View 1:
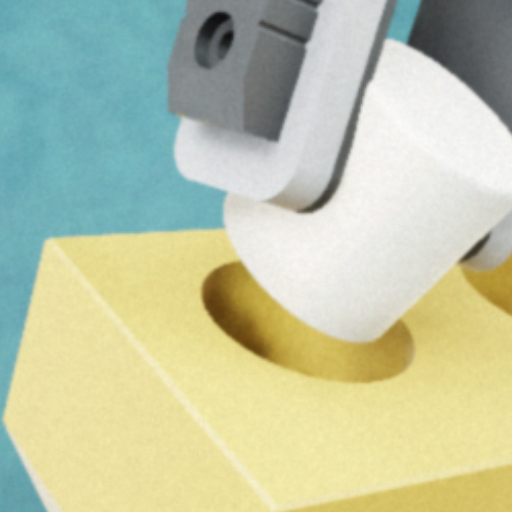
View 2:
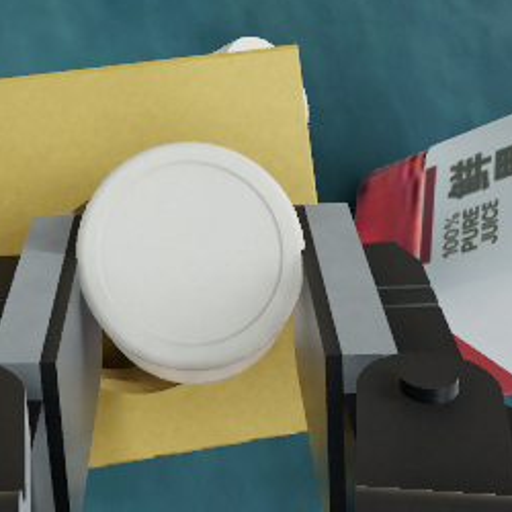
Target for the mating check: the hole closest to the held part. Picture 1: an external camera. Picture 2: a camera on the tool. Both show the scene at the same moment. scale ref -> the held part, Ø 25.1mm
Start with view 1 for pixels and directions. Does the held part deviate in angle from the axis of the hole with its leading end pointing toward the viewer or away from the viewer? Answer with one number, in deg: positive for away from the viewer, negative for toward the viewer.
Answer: 3
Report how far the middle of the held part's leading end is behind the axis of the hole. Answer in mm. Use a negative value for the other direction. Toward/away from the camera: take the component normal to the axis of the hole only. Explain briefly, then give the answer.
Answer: View 1: leading end at (306, 261), hole at (308, 316)
View 2: leading end at (192, 283), hole at (140, 288)
Let g be the gap along the axis, d the offset away from view 1's camera, and s the offset to the right in view 1
s ≈ -2.4 mm
In view 1 it looks 6.3 mm out along the axis: 0.88 g + 0.47 d = 6.3
In view 2 it looks -4.3 mm across the axis (down is positive): 1.0 d - 0.06 s = -4.3
Solving: g = 9.5 mm, d = -4.4 mm
Answer: -4.4
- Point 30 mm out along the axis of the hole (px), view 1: (381, 103)
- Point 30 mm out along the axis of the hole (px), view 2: (199, 329)
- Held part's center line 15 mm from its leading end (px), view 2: (190, 266)
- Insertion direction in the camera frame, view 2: [-0.16, 0.06, 0.99]
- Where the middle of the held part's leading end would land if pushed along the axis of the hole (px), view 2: (174, 272)
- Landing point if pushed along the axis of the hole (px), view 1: (284, 326)
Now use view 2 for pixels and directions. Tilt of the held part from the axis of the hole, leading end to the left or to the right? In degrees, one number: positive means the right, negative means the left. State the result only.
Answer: 15
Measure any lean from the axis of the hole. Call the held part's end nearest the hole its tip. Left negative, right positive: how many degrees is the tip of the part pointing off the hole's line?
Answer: 15°
